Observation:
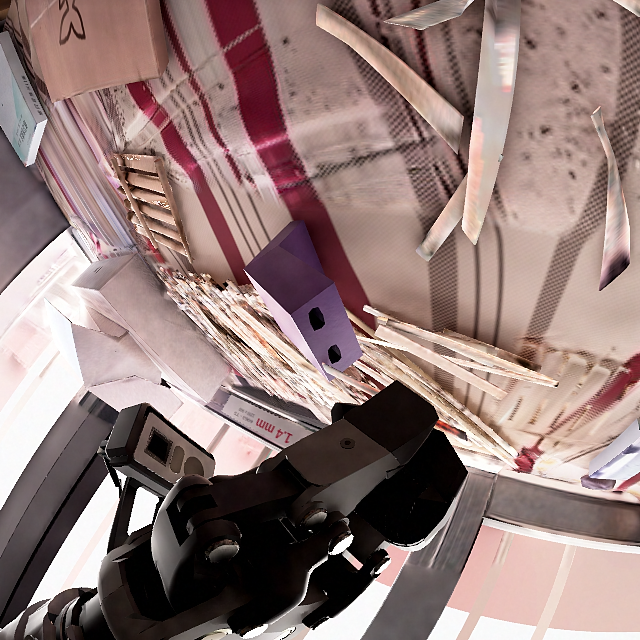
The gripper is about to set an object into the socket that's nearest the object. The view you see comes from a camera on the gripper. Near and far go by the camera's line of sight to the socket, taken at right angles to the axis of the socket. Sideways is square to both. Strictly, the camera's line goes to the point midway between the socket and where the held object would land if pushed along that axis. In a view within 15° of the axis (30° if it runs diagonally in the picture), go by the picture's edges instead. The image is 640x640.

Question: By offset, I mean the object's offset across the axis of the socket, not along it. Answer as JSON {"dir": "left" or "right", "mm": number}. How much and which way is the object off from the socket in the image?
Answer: {"dir": "left", "mm": 7.3}
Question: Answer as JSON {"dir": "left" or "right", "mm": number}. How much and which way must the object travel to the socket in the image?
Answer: {"dir": "right", "mm": 7.3}
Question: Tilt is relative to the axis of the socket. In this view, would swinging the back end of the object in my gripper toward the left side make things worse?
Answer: No
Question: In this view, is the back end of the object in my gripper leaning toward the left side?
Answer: No
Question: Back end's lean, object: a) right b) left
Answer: a
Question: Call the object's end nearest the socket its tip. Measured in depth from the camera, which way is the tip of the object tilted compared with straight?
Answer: Away from the camera
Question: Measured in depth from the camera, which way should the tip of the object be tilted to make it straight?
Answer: Toward the camera
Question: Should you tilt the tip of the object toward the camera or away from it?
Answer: toward
